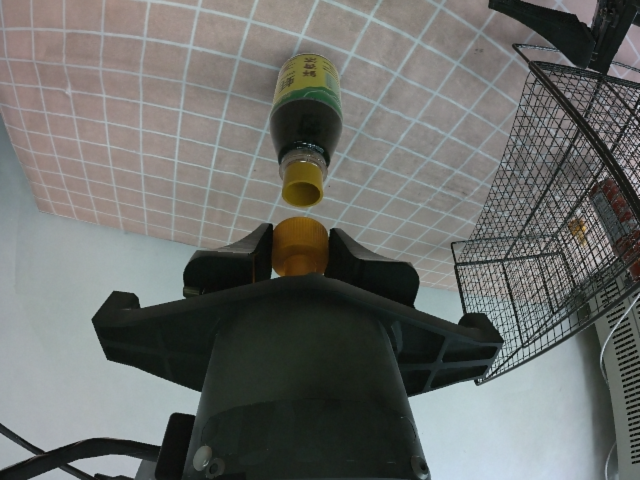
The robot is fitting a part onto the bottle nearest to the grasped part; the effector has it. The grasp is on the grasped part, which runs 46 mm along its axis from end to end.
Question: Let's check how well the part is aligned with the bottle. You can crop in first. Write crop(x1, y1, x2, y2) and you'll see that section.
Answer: crop(220, 170, 380, 330)
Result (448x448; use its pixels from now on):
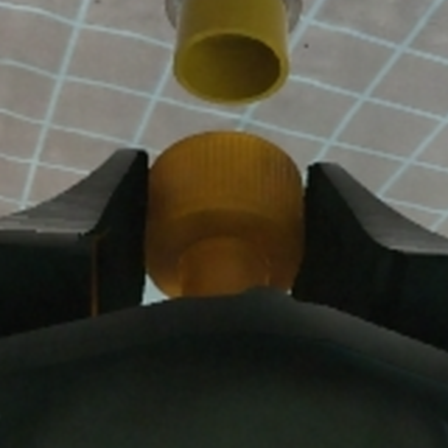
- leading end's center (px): (224, 189)
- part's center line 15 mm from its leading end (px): (223, 245)
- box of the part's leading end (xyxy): [145, 128, 303, 244]
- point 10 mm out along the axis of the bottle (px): (229, 104)
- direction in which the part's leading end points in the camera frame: [-0.03, -0.69, 0.72]
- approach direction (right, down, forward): [0.00, -0.83, 0.55]
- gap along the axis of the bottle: 30 mm
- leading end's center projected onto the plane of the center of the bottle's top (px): (229, 73)
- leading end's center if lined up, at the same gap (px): (225, 185)

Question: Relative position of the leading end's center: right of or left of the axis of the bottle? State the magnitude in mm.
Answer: 0 mm

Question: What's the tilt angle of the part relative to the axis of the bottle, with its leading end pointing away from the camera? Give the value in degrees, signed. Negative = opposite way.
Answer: 13

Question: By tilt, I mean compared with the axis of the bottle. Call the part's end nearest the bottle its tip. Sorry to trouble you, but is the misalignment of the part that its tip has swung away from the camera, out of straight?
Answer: Yes
